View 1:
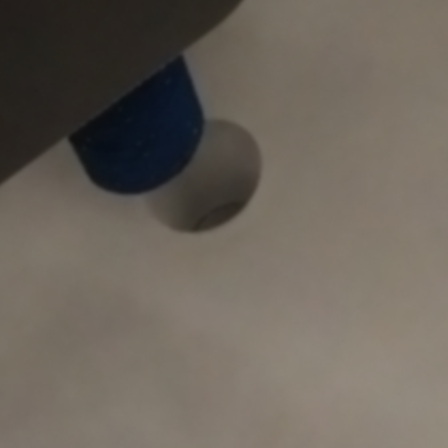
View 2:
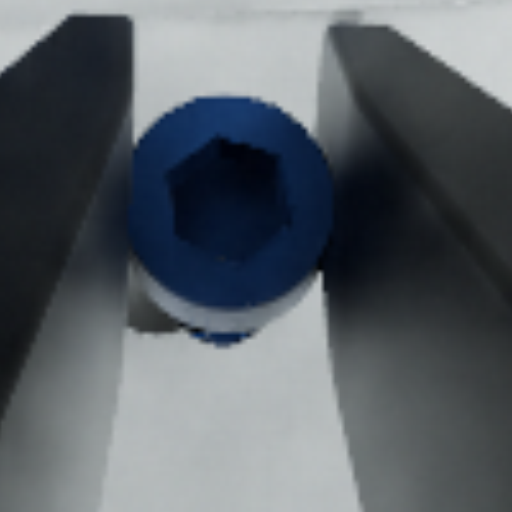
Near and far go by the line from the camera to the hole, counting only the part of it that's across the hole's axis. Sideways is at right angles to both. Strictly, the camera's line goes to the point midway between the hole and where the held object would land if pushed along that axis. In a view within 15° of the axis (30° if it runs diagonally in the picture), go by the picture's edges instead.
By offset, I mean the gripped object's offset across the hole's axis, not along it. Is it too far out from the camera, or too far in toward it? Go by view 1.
Too far in toward the camera, 5.1 mm.
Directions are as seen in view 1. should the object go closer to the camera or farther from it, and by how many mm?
farther from the camera, 5.1 mm
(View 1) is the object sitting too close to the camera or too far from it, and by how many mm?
too close to the camera, 5.1 mm
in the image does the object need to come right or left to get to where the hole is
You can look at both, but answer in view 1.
right
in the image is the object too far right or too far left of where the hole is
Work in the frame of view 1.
too far left
